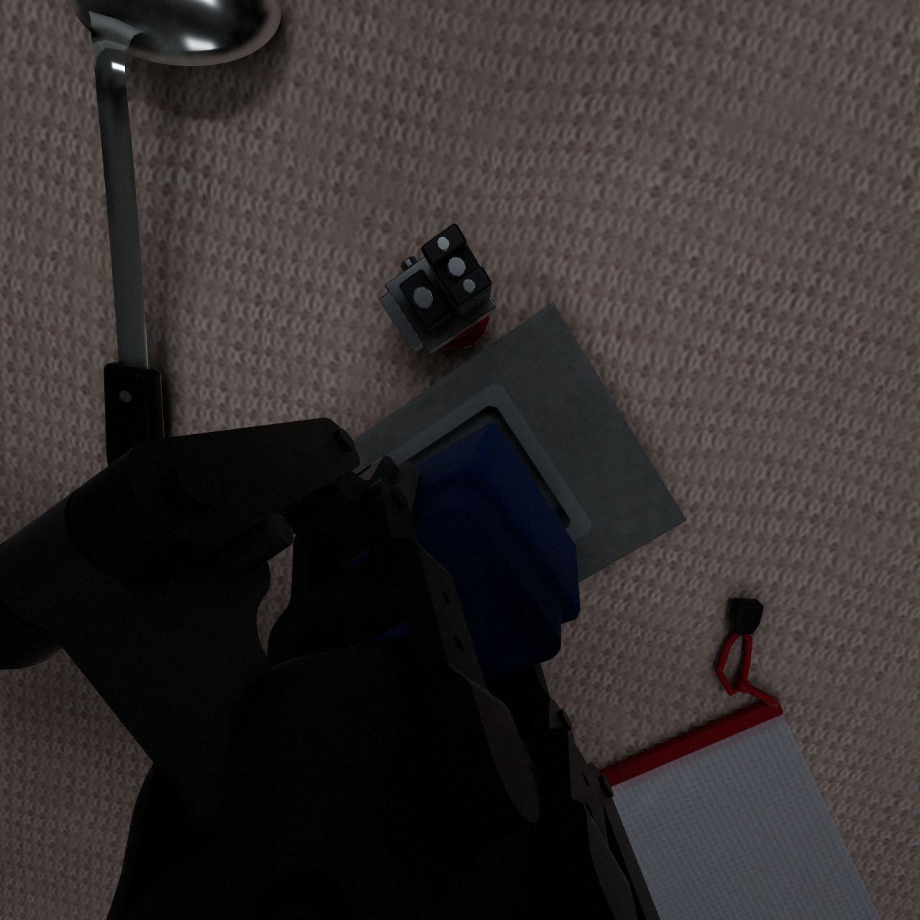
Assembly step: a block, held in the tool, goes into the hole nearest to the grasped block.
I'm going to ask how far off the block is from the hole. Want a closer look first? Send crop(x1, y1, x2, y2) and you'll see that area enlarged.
crop(240, 310, 640, 710)
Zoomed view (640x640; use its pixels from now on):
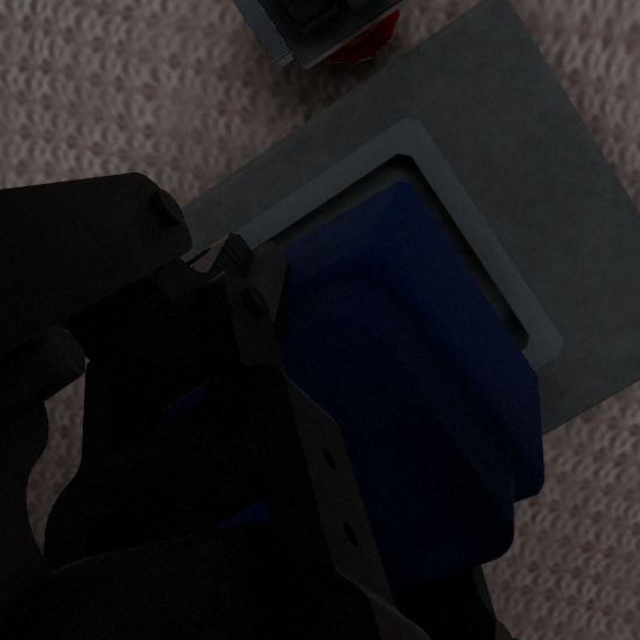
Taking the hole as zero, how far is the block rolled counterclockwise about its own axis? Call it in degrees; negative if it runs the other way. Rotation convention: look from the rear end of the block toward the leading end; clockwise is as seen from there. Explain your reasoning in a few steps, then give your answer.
Across its leading end, its midline runs from (297, 238) to (431, 429)
Matched to the hole, that would run from (295, 239) to (433, 428)
So it's rolled about 1° clockwise
=> -1
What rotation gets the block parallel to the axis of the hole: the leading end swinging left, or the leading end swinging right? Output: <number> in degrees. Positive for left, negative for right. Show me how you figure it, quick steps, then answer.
Leading end at (367, 337)
30 mm back along its center line: (340, 411)
If it were straight, that would be at (362, 387)
The difference has a component of 19.9 px left
At about 4.97 px/mm, that's 19.9 / 4.97 = 4.0 mm
Its rear end leans asin(4.0 / 30) = 8° that way, so its leading end points right
=> 8
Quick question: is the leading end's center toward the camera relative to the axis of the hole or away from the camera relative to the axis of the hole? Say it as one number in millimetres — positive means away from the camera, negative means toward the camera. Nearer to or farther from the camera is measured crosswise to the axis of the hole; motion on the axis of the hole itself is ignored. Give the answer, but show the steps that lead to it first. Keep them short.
Leading end at (367, 337), hole at (368, 312)
Gap along the axis ≈ 16.4 mm
Pushed straight in, it lands at (368, 316)
Its miss has a component of 4.0 px away from the camera
Scale that way ≈ 3.64 px/mm
Offset = 4.0 / 3.64 = 1.1 mm
=> 1.1
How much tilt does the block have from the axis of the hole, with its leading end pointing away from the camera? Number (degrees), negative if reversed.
-12
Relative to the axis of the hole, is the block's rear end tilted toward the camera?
no
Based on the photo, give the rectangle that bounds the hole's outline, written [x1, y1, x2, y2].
[204, 147, 534, 462]
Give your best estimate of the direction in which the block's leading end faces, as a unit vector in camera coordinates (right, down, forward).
[0.20, -0.38, 0.91]
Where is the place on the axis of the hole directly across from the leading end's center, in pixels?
(367, 332)
